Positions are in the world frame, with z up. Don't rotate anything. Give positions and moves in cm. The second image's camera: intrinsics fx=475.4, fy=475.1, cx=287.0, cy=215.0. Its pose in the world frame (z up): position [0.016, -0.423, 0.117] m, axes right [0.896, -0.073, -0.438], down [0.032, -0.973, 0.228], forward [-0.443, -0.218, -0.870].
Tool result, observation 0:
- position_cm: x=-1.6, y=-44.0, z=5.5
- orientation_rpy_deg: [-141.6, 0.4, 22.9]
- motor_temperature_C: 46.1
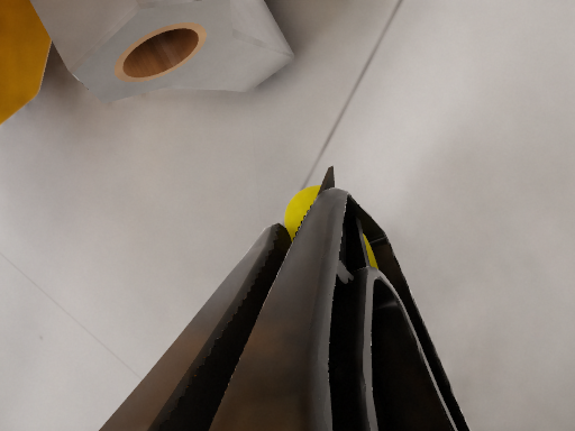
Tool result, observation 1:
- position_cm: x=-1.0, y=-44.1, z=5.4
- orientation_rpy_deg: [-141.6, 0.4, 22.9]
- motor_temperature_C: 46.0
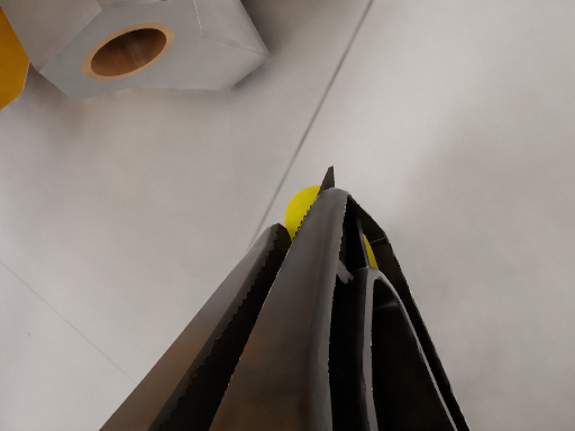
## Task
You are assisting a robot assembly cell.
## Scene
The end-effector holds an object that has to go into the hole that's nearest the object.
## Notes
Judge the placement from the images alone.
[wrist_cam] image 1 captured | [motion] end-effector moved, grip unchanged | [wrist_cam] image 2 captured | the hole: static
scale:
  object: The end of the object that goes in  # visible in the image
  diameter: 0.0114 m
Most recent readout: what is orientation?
[-141.6, 0.4, 22.9]
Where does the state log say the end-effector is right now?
x=-1.0, y=-44.1, z=5.4
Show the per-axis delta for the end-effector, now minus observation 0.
x=0.6, y=-0.1, z=-0.1
